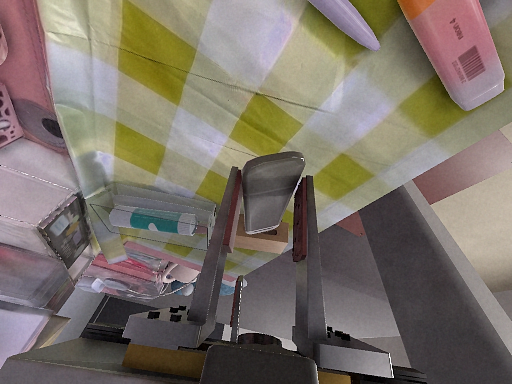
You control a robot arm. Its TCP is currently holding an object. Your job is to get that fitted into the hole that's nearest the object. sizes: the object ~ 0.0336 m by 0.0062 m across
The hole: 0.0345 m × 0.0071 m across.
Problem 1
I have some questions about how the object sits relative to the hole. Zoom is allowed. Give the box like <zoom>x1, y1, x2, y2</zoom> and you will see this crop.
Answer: <zoom>210, 160, 330, 280</zoom>
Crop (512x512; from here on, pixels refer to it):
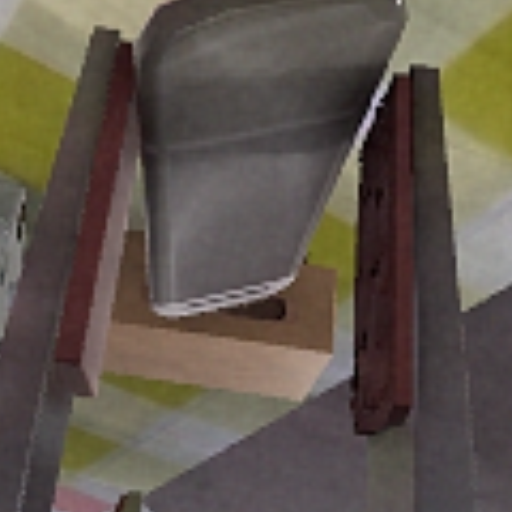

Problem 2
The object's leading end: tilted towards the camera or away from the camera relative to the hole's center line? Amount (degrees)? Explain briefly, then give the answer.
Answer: If it were straight, the object would be seen about 19° from end-on
It's seen about 17° from end-on
Its rear end leans 19 - 17 = 2° towards the camera, so its leading end points away from the camera
Answer: away, 2 degrees

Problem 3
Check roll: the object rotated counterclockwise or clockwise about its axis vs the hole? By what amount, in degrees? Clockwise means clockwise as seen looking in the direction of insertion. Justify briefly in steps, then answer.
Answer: Across its leading end, its midline runs from [167, 309] to [271, 286]
Matched to the hole, that would run from [167, 290] to [273, 305]
So it's rolled about 21° counterclockwise
Answer: counterclockwise, 21 degrees

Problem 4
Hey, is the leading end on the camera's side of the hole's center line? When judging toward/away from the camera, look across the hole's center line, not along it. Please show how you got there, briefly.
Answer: Leading end at [220, 297], hole at [219, 300]
Gap along the axis ≈ 16.9 mm
Pushed straight in, it lands at [216, 319]
Its miss has a component of 18.9 px towards the camera
Scale that way ≈ 3.76 px/mm
Offset = 18.9 / 3.76 = 5.0 mm
Answer: yes

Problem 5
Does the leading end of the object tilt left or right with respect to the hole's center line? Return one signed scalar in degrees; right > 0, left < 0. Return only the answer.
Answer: -1
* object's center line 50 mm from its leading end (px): [236, 216]
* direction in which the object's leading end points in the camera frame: [-0.03, 0.47, 0.88]
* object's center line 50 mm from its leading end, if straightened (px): [234, 210]
